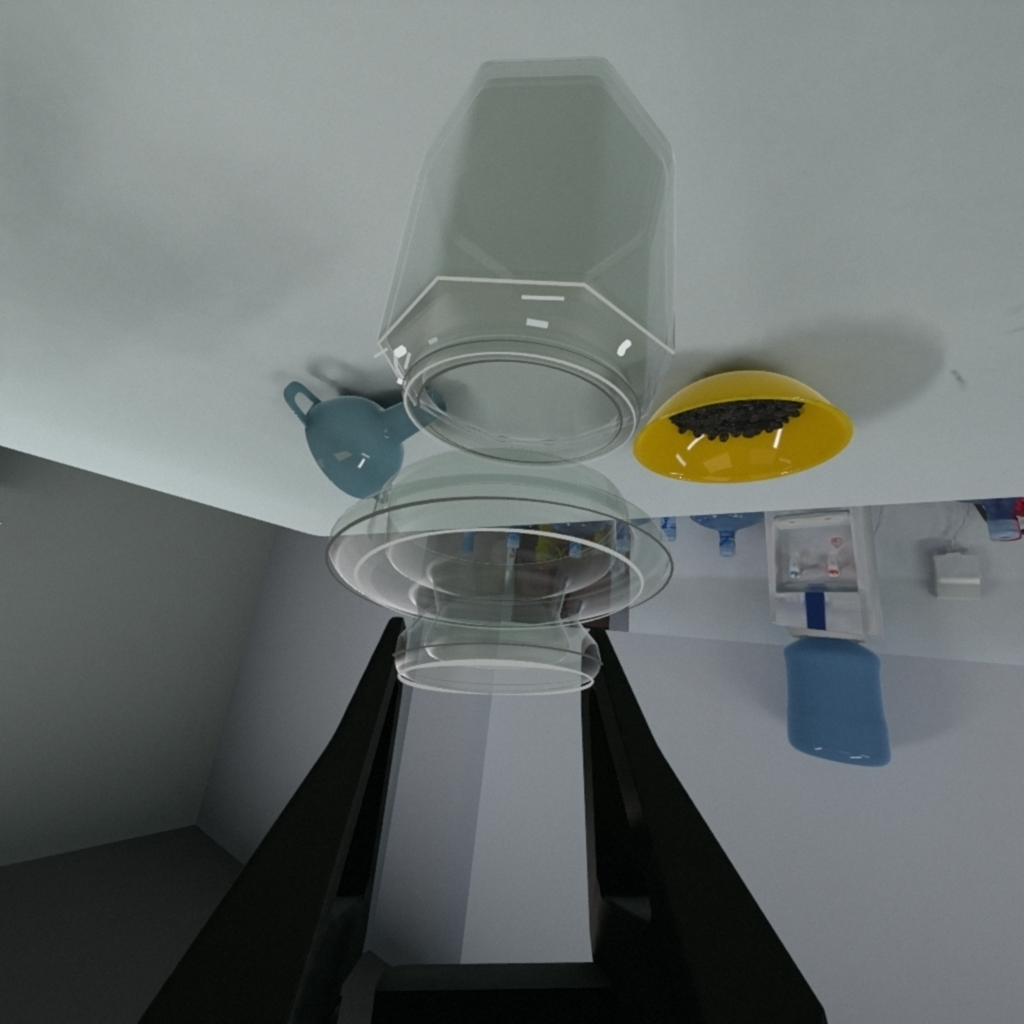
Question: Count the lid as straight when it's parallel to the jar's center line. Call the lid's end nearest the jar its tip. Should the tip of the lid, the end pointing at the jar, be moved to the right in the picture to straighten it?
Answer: Yes
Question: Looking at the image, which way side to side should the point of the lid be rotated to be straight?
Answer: Right
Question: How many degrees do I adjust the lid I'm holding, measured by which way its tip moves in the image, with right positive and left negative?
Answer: 4°
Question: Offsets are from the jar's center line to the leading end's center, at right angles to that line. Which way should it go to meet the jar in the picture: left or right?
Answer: Right
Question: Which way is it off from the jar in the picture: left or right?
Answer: Left
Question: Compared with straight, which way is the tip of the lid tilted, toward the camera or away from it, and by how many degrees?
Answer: Away from the camera, 14°
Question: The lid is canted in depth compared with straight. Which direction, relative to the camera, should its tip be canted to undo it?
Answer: Toward the camera
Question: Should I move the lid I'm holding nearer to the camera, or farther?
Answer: I should move it farther.
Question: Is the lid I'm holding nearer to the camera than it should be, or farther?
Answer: It's nearer than it should be.
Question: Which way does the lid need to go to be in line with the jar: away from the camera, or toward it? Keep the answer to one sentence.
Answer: It needs to go away from the camera.
